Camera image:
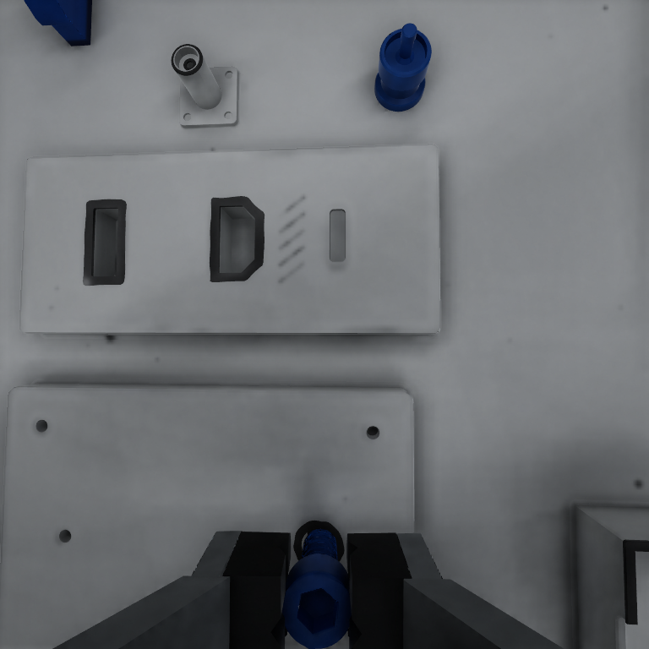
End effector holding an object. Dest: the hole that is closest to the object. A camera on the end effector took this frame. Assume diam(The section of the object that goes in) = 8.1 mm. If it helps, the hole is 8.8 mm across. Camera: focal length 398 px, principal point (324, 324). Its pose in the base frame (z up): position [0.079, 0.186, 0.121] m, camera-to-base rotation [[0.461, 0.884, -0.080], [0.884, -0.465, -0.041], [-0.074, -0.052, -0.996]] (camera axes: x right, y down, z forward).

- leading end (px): (320, 545)
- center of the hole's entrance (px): (318, 545)
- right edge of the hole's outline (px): (335, 549)
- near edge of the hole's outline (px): (321, 528)
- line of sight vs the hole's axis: 27 deg
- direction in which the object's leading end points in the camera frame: [0.01, 0.14, 0.99]
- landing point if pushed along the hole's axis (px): (321, 536)
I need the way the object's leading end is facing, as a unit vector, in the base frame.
[0.05, -0.10, -0.99]
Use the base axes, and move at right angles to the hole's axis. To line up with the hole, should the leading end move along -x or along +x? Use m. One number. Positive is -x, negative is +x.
-0.0017
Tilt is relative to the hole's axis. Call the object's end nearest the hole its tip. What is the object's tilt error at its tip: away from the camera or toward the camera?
The tip is off by 6° away from the camera.
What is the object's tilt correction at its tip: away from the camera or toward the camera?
The tip needs 6° toward the camera.
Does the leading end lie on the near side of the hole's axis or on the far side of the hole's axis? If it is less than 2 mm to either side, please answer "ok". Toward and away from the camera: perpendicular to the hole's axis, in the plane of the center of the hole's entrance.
near side
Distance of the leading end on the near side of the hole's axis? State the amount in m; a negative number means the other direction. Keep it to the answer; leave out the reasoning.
0.0024
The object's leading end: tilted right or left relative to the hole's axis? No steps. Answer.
left
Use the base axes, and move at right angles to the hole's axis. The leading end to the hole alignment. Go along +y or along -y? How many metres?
0.0018 m -y
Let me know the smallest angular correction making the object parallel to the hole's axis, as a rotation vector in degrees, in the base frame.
[6, 3, 0]
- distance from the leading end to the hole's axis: 0.0025 m
